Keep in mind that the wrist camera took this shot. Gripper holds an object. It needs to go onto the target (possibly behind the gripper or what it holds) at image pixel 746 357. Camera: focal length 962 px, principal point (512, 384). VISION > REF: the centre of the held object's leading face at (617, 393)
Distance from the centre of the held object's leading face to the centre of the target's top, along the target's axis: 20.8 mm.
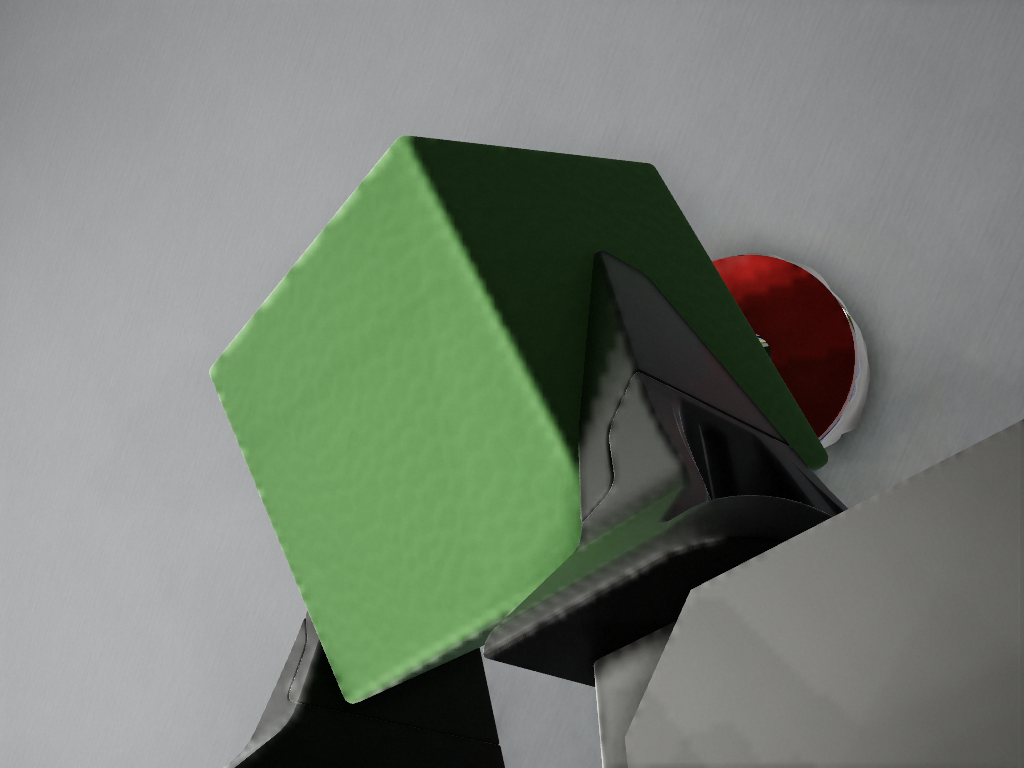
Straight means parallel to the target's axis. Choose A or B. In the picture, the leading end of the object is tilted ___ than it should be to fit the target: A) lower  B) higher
B
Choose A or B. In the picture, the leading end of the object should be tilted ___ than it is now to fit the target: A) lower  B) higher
A
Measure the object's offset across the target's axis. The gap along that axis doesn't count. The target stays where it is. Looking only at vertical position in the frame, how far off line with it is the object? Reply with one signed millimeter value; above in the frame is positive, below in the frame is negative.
-7.5 mm
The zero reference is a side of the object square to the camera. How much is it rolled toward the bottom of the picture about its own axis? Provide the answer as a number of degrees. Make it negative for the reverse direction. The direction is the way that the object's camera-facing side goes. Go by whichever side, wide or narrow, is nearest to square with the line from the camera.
-21
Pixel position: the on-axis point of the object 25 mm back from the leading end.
(532, 409)
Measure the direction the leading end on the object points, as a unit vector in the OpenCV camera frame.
[0.66, -0.11, 0.74]
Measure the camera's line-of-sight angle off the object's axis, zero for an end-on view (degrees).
36°
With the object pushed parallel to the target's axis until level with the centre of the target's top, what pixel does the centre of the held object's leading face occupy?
(648, 396)
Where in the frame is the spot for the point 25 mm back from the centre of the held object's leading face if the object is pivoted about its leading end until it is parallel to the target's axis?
(571, 387)
